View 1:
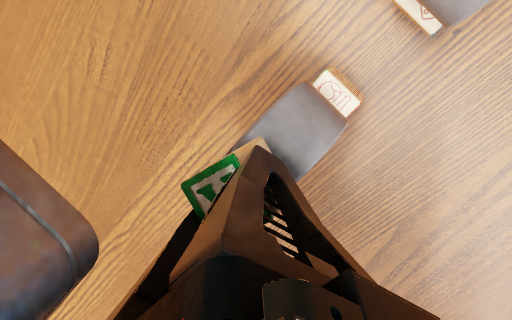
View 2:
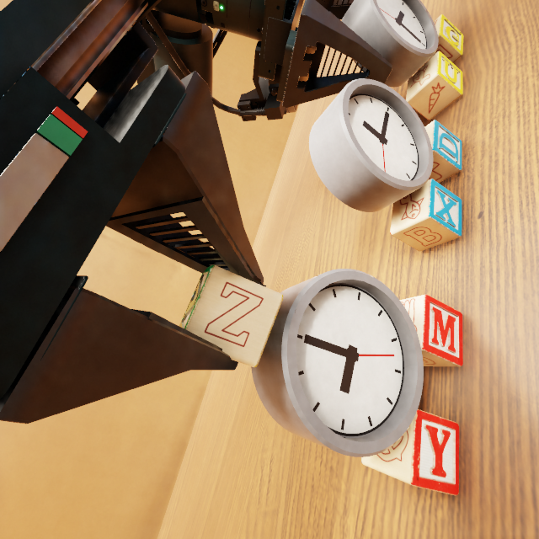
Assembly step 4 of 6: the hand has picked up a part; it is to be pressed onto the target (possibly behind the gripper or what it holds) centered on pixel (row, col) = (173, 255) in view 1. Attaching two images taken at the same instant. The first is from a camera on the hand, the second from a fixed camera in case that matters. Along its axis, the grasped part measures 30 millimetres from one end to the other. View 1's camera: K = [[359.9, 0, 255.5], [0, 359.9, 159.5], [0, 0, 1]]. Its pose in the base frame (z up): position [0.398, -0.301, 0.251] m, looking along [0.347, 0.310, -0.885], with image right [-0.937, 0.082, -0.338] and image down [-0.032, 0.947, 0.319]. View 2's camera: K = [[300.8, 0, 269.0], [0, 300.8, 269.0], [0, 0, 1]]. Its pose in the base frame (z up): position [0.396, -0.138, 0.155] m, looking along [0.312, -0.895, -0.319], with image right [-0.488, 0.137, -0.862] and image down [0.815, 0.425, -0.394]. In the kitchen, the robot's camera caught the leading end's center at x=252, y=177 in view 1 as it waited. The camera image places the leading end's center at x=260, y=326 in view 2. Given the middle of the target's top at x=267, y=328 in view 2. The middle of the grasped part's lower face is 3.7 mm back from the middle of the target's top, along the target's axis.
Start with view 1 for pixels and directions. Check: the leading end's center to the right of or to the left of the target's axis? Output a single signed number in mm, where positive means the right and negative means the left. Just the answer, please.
0.1

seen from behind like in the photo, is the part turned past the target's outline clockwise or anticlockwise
clockwise

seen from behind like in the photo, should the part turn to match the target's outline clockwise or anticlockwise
anticlockwise

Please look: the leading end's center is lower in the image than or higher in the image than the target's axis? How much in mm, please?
lower, 0.6 mm

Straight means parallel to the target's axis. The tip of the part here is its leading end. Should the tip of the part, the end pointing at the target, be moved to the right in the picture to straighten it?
No

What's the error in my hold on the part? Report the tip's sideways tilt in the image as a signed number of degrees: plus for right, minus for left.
2°

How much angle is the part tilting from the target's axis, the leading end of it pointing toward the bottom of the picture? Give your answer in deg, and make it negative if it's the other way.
3

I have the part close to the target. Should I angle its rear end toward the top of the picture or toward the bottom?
Bottom
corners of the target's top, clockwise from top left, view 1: x=241, y=136, x=292, y=186, x=268, y=208, x=220, y=161
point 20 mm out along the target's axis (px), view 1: x=239, y=190
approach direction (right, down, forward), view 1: [0.34, -0.32, 0.89]
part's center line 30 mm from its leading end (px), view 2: x=193, y=299
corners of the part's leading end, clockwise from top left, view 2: x=263, y=292, x=285, y=294, x=257, y=369, x=239, y=352
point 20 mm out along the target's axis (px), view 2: x=225, y=312
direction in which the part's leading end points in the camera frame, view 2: [0.88, 0.40, 0.27]
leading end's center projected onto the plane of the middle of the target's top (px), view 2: x=268, y=329
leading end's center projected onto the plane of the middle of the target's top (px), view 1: x=255, y=174

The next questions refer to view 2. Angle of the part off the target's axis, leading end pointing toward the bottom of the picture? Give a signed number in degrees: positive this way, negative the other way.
0
